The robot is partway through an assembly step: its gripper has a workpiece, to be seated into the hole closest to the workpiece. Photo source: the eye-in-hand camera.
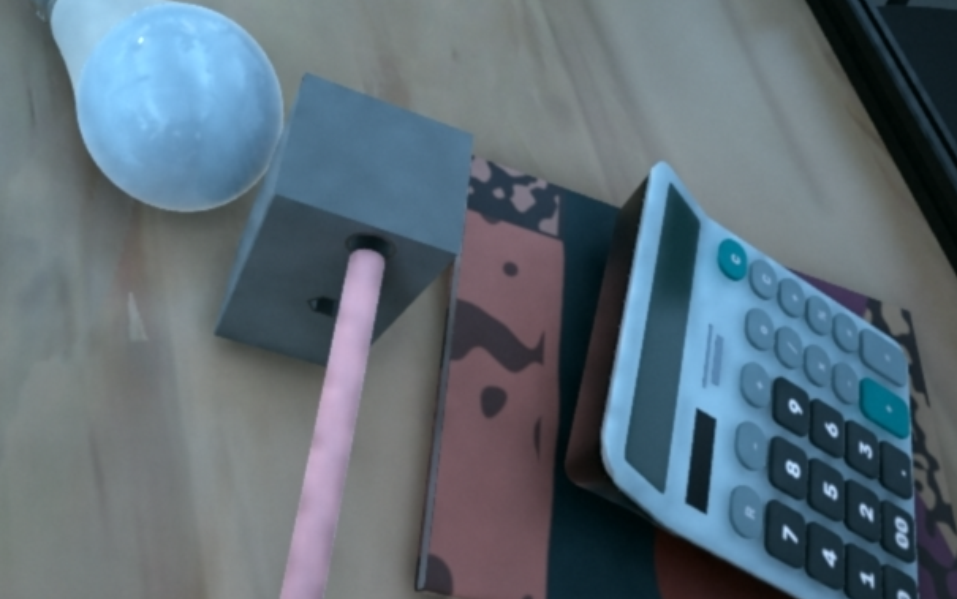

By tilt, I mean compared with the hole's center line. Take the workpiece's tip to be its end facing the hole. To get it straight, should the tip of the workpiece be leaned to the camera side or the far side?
Lean it 11° to the far side.
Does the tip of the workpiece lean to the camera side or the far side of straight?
It leans to the camera side, by 11°.
